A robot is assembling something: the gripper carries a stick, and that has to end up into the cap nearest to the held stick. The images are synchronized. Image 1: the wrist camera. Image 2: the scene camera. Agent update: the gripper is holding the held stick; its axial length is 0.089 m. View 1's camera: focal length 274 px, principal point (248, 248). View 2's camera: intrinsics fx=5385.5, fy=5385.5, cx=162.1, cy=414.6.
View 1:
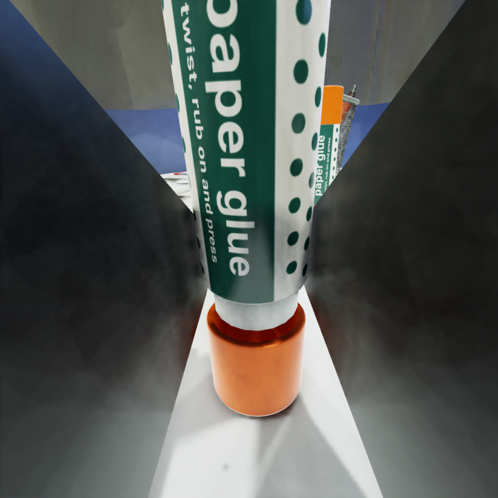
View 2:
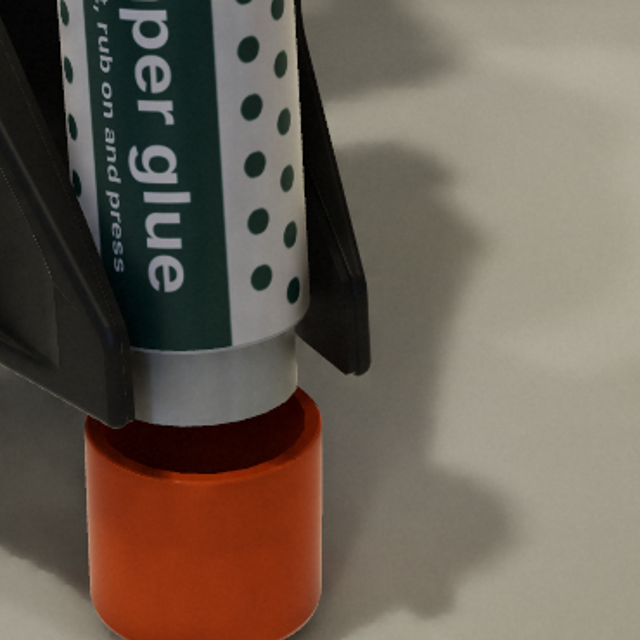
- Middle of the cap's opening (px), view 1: (255, 312)
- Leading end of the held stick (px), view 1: (256, 299)
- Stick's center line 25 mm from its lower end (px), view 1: (253, 218)
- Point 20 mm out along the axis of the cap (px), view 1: (254, 249)
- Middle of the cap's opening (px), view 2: (203, 420)
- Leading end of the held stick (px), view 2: (200, 386)
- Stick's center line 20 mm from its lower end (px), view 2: (190, 232)
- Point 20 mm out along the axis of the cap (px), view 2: (200, 275)
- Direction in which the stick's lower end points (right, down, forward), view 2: [0.06, 0.91, 0.40]
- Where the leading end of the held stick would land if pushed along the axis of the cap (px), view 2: (200, 419)
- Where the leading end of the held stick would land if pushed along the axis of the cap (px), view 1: (256, 313)
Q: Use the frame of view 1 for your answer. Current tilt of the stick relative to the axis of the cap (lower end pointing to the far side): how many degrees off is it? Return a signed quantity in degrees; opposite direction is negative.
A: +7.5
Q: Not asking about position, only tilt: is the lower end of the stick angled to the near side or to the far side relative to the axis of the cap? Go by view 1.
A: Far side
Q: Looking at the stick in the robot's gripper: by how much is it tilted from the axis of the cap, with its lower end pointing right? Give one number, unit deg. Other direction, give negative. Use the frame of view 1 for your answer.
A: +0.4
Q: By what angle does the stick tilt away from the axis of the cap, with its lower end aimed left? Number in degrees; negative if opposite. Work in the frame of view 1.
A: -0.4
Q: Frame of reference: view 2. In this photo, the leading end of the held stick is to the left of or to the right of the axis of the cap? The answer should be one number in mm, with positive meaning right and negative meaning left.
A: 0
